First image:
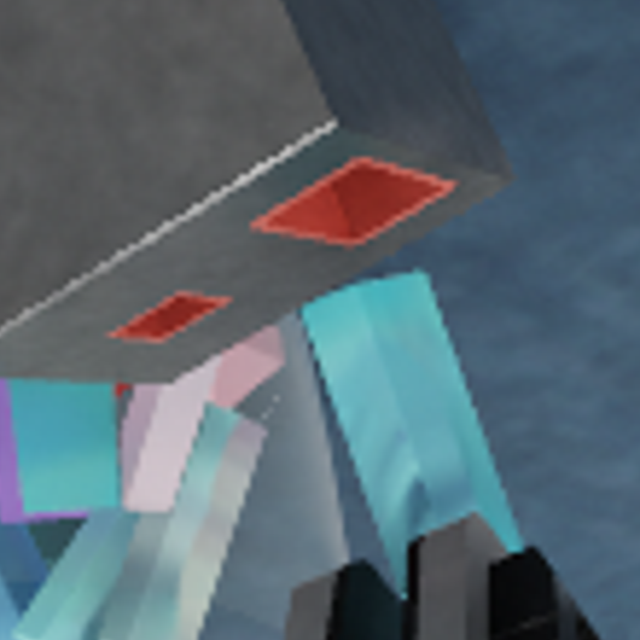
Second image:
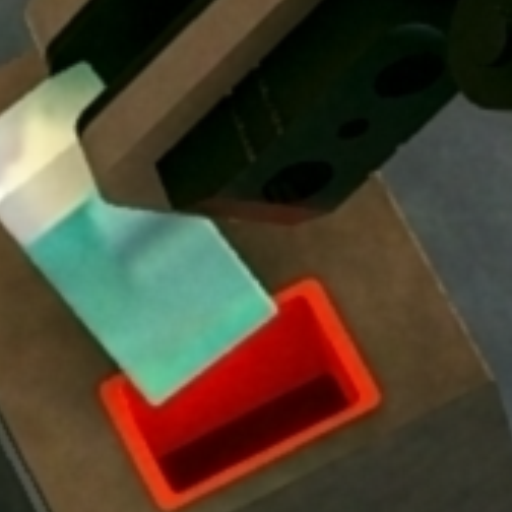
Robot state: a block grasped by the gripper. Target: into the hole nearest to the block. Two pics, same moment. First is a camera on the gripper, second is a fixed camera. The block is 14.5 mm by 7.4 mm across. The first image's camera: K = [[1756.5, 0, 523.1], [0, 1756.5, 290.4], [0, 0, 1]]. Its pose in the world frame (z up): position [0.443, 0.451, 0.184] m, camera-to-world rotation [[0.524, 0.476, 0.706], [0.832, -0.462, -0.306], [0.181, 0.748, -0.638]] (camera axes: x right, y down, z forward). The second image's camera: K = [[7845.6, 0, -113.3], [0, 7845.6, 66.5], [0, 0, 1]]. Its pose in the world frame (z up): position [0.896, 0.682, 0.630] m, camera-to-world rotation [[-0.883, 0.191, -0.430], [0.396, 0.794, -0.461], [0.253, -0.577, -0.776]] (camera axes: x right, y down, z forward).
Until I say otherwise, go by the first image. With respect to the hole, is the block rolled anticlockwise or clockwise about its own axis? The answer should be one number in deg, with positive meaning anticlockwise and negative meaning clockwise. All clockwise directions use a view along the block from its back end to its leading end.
8
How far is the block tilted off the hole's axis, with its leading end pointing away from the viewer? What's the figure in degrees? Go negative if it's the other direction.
-11
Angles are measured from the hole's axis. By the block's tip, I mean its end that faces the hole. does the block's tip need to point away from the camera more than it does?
yes
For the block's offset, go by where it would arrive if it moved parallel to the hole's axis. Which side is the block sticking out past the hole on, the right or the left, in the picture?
left
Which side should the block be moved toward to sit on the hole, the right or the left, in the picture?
right
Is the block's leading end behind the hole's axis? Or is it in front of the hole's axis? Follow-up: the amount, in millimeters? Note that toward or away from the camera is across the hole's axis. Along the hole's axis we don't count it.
Behind, 3 mm
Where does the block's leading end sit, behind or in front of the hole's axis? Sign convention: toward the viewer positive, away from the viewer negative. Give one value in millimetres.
-3
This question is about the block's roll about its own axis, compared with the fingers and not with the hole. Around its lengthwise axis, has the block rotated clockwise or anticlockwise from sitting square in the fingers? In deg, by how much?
Anticlockwise, 14°
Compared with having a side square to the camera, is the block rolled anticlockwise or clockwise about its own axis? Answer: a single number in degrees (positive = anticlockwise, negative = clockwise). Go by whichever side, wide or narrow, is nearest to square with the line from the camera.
33
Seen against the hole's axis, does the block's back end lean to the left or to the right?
Left
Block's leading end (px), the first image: (363, 287)
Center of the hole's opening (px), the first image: (357, 204)
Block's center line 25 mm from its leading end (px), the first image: (442, 511)
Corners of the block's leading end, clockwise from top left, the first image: (297, 307), (353, 283), (425, 268), (371, 290)
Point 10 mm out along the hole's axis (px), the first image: (394, 288)
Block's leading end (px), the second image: (197, 334)
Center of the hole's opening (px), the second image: (239, 393)
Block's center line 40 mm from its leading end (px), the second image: (42, 139)
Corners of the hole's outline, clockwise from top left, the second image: (116, 387), (304, 292), (363, 400), (173, 496)
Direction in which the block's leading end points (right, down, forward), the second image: [0.37, 0.46, 0.81]
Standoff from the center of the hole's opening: 8 mm
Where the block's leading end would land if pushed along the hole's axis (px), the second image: (210, 367)
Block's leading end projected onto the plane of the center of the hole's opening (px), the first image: (335, 222)
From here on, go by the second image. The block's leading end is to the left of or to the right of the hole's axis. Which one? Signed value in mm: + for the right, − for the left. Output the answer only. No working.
-2
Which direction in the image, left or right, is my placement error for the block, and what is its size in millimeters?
Left, 2 mm
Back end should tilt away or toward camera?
toward
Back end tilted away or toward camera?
away
